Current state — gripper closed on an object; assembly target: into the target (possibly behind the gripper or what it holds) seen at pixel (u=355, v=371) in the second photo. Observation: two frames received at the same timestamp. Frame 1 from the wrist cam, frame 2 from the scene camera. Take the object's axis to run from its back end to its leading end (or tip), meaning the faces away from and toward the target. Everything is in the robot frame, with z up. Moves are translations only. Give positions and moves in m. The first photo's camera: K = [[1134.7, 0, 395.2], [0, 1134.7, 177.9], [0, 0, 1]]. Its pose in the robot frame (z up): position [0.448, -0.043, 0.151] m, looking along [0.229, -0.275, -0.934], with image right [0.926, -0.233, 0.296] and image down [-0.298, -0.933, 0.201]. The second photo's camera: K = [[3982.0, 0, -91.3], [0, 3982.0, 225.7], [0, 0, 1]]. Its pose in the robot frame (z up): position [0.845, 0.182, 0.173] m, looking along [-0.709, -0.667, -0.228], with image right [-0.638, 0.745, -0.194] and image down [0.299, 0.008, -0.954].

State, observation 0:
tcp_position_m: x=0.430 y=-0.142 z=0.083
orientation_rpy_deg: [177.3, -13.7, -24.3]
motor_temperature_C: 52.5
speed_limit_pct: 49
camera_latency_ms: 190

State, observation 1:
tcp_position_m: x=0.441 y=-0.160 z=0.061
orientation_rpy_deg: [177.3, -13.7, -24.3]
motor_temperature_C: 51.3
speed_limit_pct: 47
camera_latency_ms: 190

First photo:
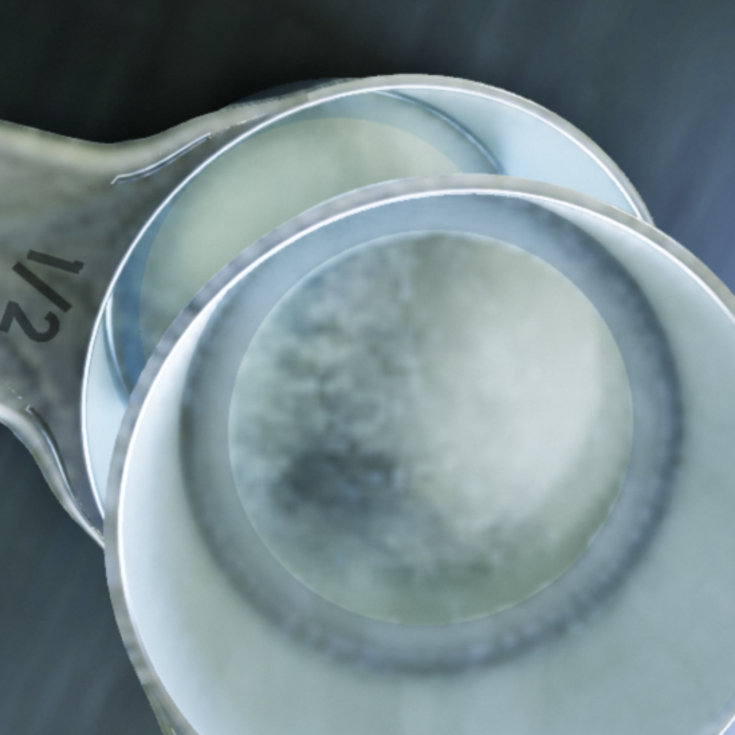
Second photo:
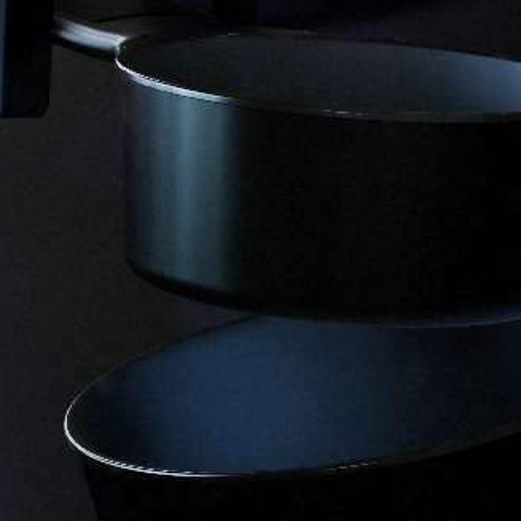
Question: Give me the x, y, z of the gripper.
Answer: x=0.441 y=-0.160 z=0.061
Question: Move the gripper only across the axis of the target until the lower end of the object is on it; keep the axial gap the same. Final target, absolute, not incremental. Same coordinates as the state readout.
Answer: x=0.441 y=-0.161 z=0.061
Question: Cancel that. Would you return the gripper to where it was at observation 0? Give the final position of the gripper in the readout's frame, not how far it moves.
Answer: x=0.430 y=-0.142 z=0.083
